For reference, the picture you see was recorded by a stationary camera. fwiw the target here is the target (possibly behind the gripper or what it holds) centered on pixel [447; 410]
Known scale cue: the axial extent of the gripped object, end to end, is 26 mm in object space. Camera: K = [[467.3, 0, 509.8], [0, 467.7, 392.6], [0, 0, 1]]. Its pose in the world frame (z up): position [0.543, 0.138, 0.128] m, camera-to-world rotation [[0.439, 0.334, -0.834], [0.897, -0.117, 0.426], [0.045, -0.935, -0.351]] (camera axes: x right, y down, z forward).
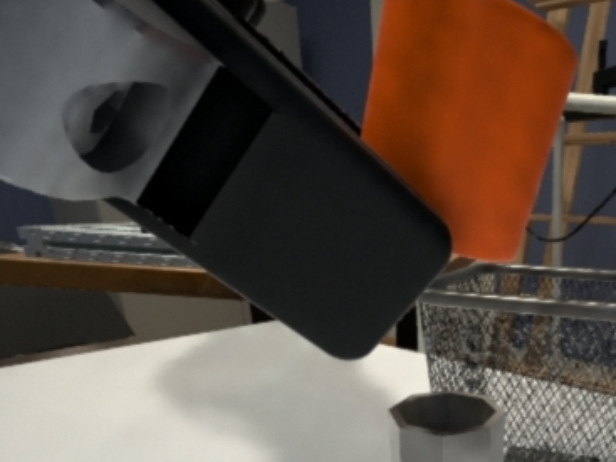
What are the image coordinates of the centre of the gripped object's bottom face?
(435, 235)
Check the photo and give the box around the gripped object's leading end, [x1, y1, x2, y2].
[348, 207, 514, 265]
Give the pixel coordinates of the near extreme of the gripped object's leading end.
(432, 249)
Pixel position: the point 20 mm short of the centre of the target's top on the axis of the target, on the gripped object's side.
(447, 287)
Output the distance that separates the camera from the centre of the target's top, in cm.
7.8 cm
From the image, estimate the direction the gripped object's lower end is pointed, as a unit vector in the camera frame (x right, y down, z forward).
[-0.31, 0.87, 0.39]
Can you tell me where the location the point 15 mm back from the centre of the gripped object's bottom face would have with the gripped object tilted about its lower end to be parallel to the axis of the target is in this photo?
(434, 117)
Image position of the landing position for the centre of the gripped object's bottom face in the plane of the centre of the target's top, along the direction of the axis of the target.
(437, 409)
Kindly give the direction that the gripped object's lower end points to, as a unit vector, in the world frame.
[-0.17, -0.21, -0.96]
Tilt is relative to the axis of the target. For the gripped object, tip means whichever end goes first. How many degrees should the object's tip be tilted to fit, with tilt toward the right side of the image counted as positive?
15°
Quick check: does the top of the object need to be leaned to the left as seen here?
Yes.
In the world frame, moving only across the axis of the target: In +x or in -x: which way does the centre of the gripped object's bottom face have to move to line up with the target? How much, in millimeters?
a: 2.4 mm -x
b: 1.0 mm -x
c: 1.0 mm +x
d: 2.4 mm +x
c
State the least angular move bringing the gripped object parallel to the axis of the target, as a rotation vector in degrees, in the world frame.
[12, -10, 0]
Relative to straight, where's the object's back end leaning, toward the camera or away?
It's leaning toward the camera.
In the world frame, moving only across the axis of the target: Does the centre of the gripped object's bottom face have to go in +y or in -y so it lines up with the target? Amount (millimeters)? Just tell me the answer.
1.4 mm +y
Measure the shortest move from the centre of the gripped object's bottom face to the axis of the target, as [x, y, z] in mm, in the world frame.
[1.0, 1.4, 0.0]
